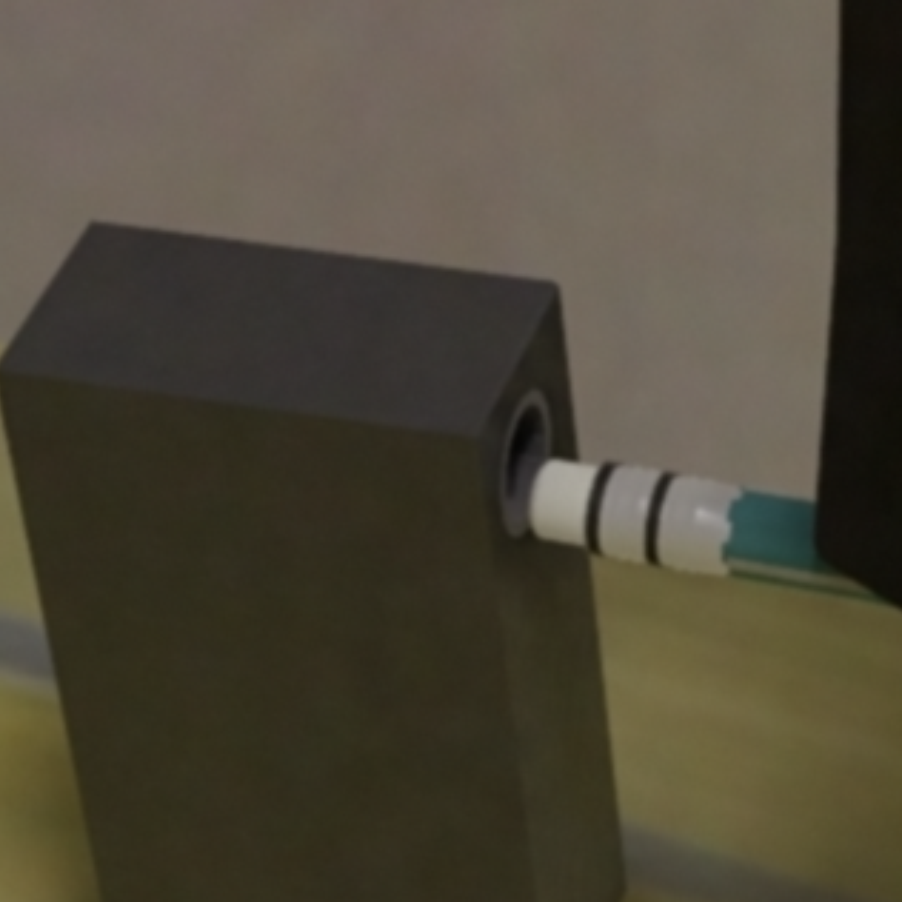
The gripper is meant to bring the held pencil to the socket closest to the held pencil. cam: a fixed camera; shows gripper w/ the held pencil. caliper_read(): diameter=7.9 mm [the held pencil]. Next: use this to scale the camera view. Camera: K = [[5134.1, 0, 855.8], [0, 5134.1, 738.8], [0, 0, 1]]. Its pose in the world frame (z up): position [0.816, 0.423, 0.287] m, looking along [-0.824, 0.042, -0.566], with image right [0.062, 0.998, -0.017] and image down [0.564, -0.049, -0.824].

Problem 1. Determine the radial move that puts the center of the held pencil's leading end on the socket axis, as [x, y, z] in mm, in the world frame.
[-4.7, 1.7, -0.1]

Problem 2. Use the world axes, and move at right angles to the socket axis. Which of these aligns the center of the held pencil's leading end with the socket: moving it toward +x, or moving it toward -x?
-x

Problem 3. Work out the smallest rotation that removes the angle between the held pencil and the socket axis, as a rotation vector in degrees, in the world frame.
[2, -1, 0]

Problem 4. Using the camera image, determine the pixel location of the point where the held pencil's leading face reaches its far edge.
[550, 498]

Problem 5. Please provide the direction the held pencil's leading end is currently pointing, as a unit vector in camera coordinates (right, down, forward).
[-0.96, -0.18, 0.21]

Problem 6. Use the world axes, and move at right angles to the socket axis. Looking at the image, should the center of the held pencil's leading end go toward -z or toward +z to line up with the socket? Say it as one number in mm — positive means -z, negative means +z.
0.1

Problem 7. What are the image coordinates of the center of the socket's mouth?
[525, 463]

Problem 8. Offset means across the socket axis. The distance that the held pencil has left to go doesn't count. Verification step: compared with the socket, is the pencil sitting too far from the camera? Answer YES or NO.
NO

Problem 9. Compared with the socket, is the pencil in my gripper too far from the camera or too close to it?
It's too close to the camera.

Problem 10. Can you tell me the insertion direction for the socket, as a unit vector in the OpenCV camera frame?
[-0.96, -0.15, 0.24]

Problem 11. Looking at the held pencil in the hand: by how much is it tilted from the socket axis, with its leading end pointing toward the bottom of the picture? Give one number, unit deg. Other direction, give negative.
-2

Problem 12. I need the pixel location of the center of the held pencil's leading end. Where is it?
[539, 497]

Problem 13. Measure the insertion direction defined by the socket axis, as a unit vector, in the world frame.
[-0.34, -0.94, 0.00]

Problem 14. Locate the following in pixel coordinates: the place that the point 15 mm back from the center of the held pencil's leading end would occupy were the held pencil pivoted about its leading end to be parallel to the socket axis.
[711, 521]

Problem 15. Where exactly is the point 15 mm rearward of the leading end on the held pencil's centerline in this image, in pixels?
[711, 527]

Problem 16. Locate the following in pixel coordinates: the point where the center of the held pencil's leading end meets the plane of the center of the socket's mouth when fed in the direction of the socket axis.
[505, 492]

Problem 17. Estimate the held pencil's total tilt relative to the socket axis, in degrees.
3
